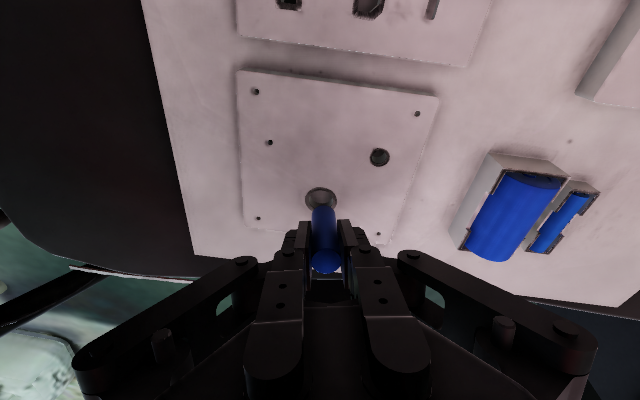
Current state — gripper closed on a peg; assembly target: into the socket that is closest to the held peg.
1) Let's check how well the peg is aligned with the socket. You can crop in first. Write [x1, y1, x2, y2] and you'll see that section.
[260, 160, 390, 290]
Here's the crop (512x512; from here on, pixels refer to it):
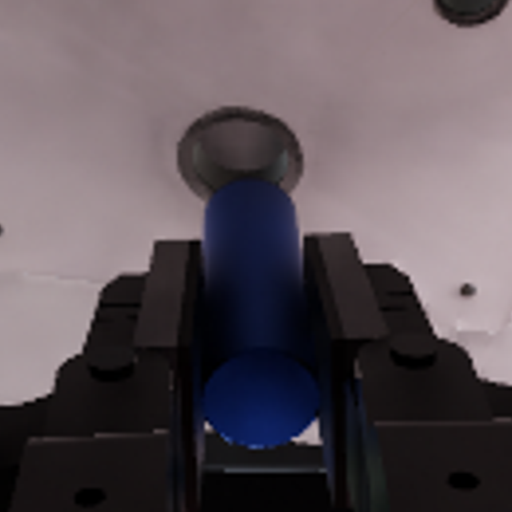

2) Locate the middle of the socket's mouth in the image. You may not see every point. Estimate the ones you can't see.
(240, 160)

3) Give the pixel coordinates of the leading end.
(249, 218)

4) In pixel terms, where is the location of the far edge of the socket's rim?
(236, 198)

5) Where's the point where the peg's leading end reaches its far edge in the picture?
(246, 258)

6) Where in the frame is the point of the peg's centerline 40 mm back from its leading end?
(258, 357)

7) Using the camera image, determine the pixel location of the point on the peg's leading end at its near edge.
(253, 176)

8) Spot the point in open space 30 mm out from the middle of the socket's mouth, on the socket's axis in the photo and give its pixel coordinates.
(229, 271)

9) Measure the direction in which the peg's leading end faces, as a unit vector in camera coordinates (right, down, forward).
[-0.02, -0.42, 0.91]

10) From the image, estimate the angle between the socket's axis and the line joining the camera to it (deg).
35 degrees

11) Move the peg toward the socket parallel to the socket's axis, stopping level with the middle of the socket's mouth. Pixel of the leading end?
(252, 181)

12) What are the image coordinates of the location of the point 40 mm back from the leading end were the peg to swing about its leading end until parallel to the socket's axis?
(235, 394)

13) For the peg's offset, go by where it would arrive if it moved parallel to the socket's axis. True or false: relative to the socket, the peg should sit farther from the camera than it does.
False

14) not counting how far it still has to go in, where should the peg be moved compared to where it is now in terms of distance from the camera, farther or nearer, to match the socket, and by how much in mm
nearer, 4 mm

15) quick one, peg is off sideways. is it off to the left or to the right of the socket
to the right

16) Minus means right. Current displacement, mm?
-3 mm

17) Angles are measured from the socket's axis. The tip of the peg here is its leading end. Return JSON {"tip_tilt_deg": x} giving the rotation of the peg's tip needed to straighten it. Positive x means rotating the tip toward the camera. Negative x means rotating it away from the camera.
{"tip_tilt_deg": 10}

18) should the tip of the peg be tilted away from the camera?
no

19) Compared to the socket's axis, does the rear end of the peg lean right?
Yes

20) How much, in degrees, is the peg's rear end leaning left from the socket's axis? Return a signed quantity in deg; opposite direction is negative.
-4

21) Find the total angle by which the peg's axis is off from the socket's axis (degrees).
11 degrees
